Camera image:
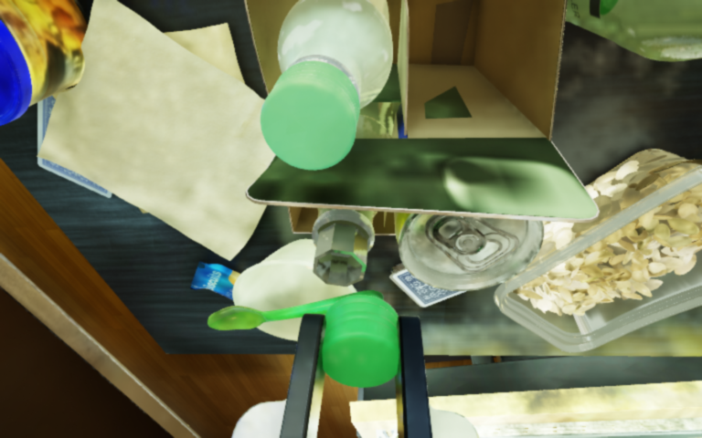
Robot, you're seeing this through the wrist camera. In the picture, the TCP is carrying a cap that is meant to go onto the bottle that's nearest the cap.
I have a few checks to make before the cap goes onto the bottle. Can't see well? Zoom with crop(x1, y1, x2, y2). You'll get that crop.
crop(280, 140, 500, 360)
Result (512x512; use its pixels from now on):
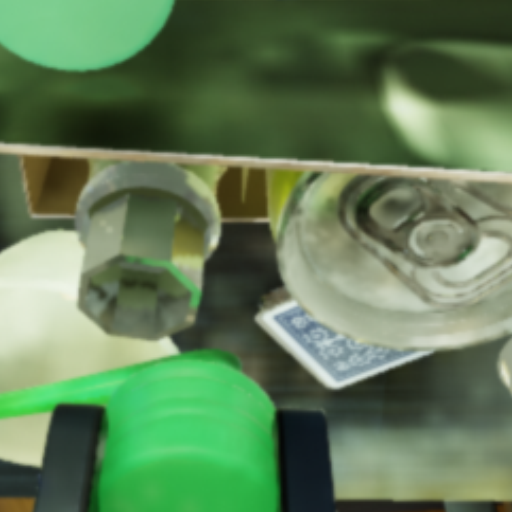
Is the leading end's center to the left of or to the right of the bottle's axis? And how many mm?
9.7 mm right
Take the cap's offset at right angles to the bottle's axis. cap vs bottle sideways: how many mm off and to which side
9.7 mm, right
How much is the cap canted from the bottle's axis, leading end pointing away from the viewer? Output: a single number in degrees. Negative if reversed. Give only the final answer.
9.0
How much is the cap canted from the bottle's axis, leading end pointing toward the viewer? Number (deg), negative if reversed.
-9.0
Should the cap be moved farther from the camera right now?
No
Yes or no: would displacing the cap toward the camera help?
Yes
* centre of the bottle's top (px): (138, 300)
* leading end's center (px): (191, 416)
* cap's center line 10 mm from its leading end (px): (189, 470)
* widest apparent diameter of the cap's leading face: 169 px
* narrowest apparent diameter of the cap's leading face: 120 px
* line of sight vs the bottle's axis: 48.0 degrees
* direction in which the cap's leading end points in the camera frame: [0.06, -0.50, 0.86]
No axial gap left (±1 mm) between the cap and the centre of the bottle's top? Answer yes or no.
no
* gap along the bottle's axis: 15.2 mm
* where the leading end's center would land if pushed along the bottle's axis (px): (194, 337)
